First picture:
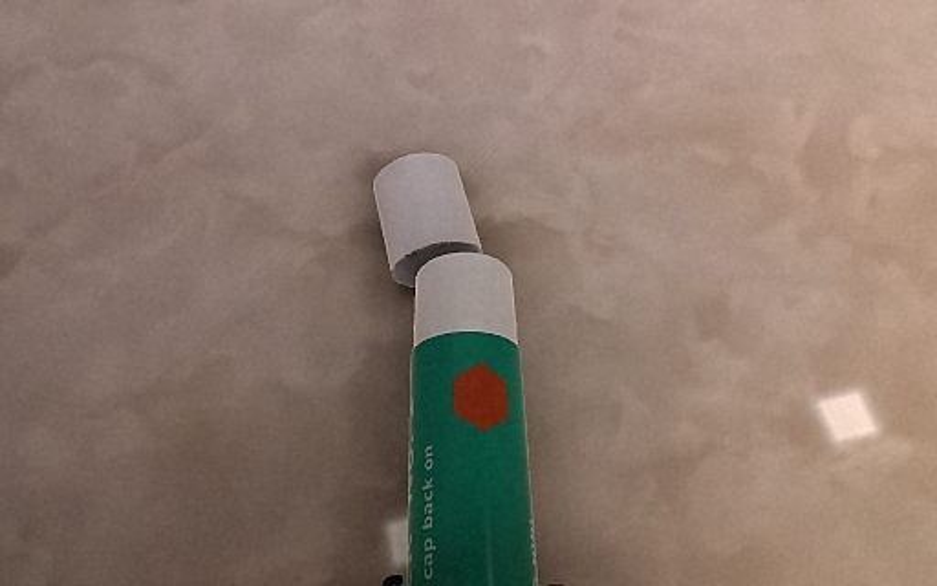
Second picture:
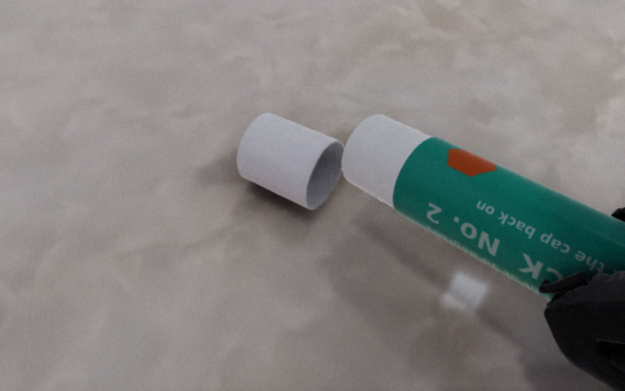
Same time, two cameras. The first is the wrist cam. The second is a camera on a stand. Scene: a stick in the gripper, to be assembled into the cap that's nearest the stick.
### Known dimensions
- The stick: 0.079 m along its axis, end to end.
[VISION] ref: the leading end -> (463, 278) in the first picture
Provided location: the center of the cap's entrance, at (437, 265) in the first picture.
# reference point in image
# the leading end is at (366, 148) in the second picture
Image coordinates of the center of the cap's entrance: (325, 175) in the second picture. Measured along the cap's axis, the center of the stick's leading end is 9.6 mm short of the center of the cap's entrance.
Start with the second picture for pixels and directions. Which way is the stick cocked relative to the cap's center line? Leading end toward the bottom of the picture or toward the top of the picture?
Up
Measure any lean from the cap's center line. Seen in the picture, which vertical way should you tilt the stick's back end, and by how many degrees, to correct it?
Up, 5°
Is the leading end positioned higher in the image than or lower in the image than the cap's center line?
Higher
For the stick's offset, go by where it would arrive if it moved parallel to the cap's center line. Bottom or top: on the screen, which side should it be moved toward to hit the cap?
bottom
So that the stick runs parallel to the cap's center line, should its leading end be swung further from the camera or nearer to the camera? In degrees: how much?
14° nearer
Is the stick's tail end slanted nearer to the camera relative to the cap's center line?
Yes
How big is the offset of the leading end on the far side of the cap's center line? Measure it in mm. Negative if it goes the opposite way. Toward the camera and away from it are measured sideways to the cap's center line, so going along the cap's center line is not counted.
-7
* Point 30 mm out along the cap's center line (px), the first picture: (473, 403)
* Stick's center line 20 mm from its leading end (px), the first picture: (466, 378)
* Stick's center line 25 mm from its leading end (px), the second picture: (453, 194)
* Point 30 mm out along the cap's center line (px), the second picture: (432, 222)
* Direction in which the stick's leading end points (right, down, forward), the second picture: [-0.70, -0.43, 0.57]
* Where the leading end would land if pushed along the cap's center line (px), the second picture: (332, 134)
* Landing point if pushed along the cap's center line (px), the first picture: (451, 234)
